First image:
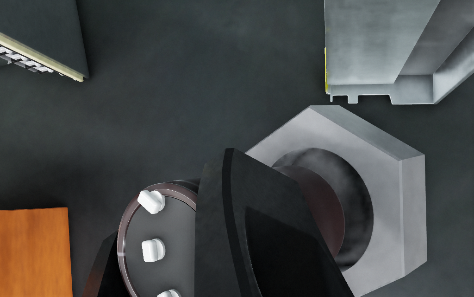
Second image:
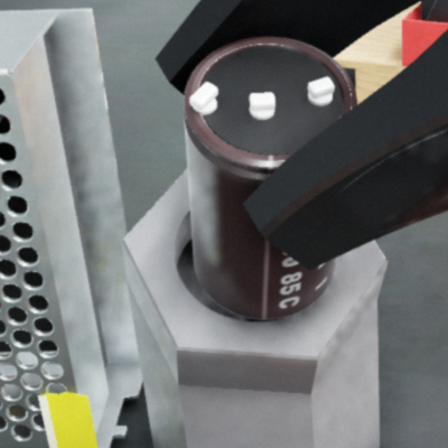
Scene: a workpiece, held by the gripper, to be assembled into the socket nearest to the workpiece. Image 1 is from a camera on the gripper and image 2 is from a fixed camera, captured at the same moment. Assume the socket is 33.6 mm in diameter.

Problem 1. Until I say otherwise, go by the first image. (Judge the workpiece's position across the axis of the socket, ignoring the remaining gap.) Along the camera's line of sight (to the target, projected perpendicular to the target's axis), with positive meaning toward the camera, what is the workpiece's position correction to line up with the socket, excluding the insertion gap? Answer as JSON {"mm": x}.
{"mm": 4}

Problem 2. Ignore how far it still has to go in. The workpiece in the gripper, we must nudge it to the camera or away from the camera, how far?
To the camera, 4 mm.

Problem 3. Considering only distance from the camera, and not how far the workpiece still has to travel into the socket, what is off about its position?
It is too far from the camera
